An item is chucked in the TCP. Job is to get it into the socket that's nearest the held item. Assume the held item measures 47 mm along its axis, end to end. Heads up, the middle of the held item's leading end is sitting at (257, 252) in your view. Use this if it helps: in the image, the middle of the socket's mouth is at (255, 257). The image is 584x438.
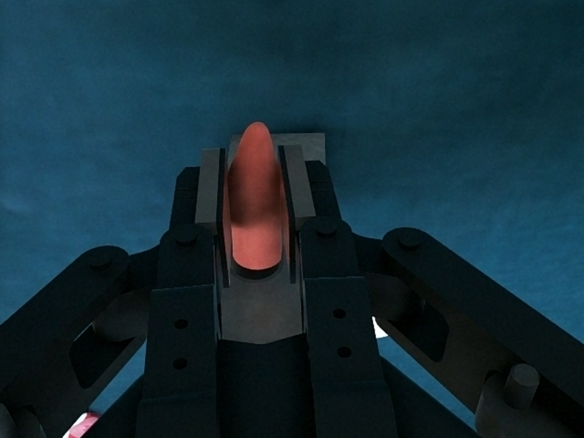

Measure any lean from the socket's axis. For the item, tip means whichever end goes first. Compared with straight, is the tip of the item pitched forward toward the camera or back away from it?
The tip is pitched forward toward the camera.
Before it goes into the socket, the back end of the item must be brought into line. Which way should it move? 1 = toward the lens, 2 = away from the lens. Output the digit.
1
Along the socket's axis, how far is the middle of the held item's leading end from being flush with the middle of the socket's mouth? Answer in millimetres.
19.1 mm
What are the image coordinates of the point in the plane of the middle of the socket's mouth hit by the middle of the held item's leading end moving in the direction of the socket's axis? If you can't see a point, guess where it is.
(263, 285)
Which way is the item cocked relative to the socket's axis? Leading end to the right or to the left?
left
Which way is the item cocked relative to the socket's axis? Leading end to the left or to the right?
left
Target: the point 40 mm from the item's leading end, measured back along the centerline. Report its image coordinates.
(253, 142)
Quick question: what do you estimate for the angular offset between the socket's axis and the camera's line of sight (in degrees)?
36 deg
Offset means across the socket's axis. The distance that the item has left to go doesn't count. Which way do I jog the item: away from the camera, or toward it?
away
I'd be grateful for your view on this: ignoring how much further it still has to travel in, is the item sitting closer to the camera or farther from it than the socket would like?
closer
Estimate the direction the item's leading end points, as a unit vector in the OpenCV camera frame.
[-0.01, 0.79, 0.61]
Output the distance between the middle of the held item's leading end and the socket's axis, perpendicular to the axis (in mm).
12.3 mm
